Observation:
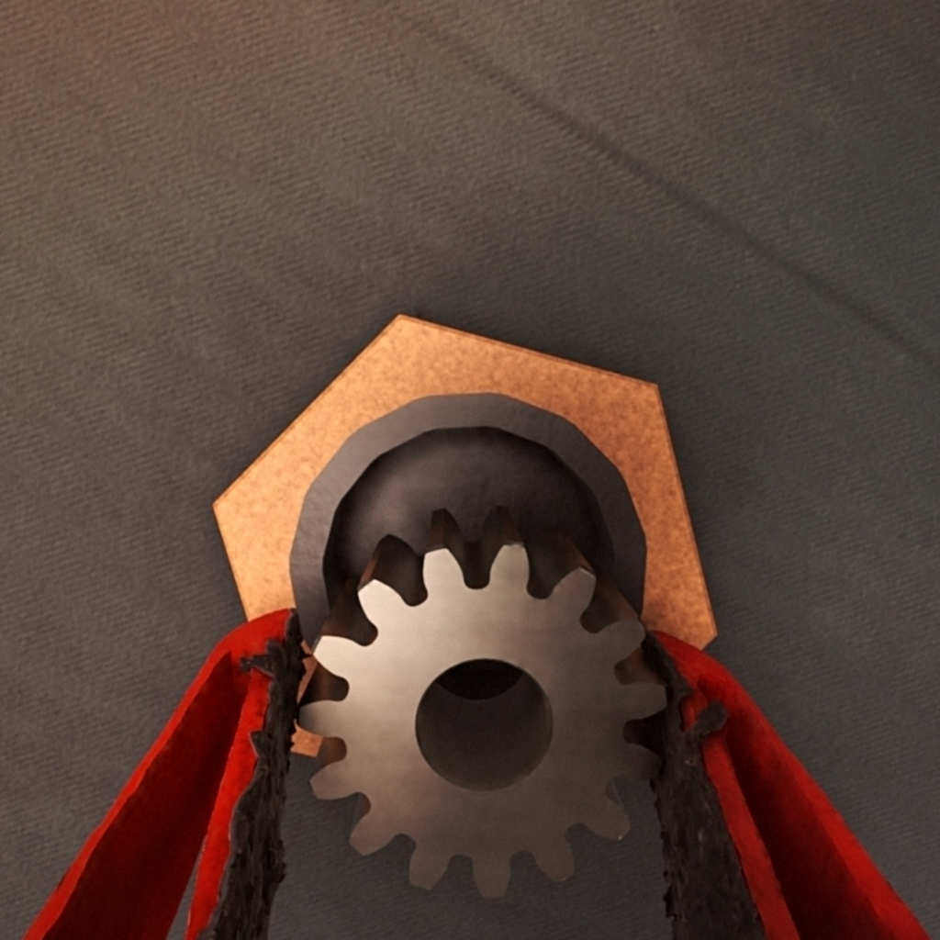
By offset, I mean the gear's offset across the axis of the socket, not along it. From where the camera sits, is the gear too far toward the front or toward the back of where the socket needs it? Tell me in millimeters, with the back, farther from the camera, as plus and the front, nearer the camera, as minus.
+10 mm
